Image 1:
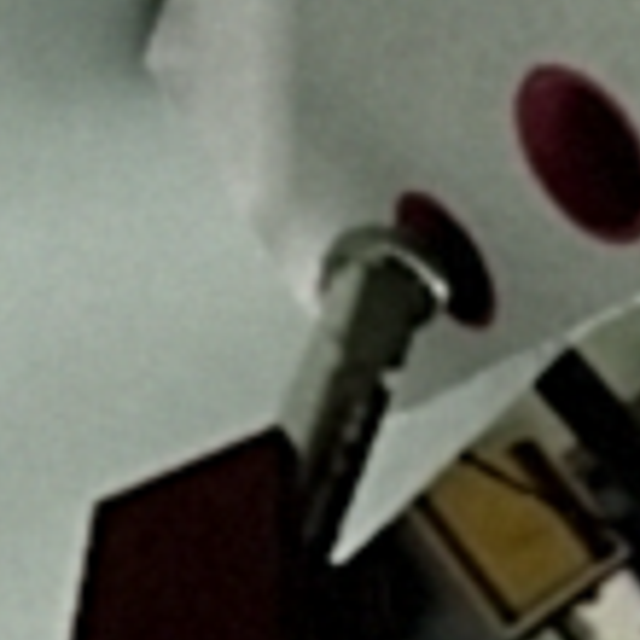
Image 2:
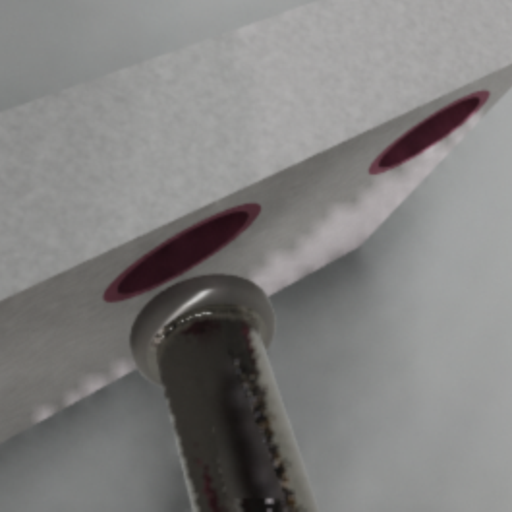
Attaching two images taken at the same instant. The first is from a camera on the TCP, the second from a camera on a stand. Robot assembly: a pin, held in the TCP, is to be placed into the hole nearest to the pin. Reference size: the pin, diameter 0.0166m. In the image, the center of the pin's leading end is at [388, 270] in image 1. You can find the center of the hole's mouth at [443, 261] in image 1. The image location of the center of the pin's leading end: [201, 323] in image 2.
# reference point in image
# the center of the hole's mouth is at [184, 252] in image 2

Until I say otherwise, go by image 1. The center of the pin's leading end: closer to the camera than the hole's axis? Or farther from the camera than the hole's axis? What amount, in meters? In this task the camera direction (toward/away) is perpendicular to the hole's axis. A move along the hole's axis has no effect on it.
closer, 0.0016 m
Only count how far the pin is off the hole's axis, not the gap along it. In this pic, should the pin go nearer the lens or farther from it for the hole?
Farther
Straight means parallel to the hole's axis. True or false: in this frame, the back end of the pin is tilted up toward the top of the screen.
False
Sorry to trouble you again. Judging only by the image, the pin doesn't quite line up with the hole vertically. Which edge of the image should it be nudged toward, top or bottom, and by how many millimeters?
Bottom, 2.6 mm
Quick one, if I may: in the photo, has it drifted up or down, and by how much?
Up, 2.6 mm
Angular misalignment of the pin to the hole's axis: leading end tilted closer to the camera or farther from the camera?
farther
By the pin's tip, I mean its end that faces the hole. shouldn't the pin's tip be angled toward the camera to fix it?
yes
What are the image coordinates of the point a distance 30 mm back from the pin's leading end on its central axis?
[315, 450]
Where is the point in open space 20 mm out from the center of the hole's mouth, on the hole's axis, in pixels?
[319, 338]
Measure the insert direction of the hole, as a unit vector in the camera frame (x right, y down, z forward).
[0.81, -0.49, 0.34]
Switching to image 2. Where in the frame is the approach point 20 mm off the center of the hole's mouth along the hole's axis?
[273, 395]
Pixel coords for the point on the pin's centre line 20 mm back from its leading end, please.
[240, 456]
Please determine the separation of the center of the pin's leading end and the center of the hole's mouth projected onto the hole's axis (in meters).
0.0080 m
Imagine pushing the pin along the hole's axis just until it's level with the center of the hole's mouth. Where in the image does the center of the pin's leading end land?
[166, 266]
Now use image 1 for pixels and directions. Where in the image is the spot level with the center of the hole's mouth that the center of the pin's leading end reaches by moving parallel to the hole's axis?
[437, 241]
